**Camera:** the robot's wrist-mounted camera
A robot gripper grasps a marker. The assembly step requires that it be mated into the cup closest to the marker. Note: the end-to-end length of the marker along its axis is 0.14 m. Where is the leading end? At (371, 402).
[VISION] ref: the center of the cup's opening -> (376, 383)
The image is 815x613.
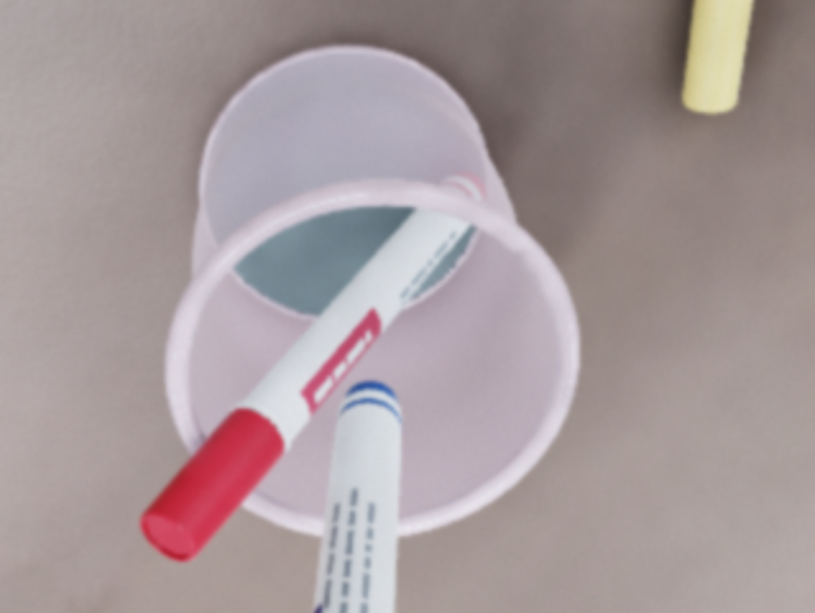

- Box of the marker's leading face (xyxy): [344, 379, 398, 424]
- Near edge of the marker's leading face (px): (366, 379)
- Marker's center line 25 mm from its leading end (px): (365, 474)
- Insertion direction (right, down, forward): [-0.10, -0.61, 0.78]
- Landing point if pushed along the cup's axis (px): (369, 392)
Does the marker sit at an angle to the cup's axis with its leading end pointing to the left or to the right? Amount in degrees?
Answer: 8.4° right
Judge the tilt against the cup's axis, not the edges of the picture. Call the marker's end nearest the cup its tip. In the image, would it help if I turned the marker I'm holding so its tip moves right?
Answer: No
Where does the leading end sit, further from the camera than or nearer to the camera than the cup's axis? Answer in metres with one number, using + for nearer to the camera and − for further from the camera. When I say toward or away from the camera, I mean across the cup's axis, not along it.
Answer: -0.0019
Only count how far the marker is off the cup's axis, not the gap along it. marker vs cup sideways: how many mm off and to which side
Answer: 1.8 mm, left
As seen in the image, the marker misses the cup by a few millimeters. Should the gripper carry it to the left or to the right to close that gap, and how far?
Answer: To the right, 1.8 mm
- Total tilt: 8.4°
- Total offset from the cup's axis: 0.0027 m
